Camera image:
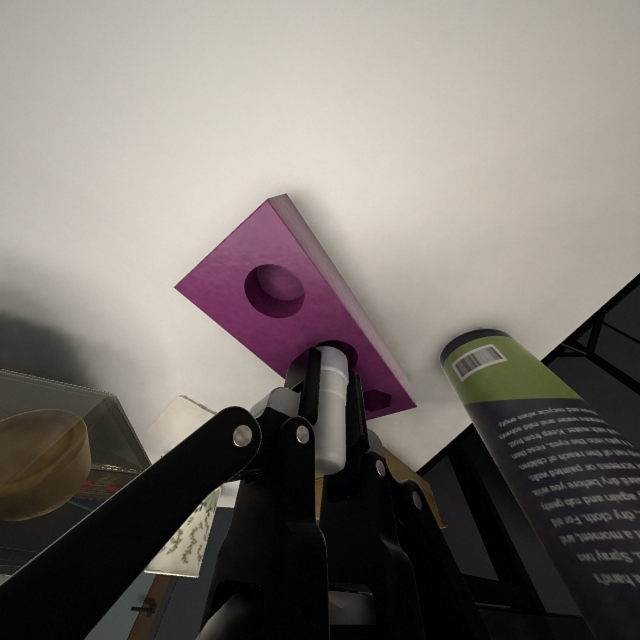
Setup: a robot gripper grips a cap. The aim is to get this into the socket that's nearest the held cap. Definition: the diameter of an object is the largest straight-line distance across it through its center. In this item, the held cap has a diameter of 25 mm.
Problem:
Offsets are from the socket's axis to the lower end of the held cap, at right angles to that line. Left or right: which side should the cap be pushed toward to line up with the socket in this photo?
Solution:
right

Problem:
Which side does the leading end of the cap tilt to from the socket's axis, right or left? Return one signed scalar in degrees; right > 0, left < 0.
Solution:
0

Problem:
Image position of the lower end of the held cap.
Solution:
(325, 361)

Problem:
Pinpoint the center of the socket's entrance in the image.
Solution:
(333, 358)

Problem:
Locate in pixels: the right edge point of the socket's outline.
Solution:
(358, 359)

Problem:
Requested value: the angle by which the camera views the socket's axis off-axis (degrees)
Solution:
47°

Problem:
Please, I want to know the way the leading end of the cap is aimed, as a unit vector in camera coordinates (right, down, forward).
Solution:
[0.07, -0.60, 0.80]

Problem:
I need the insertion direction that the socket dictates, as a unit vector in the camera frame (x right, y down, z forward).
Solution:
[0.06, -0.59, 0.81]

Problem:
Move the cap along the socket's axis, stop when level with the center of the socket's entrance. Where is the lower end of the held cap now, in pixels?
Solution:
(325, 358)

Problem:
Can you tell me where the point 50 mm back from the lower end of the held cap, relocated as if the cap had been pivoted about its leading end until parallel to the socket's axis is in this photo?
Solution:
(320, 462)
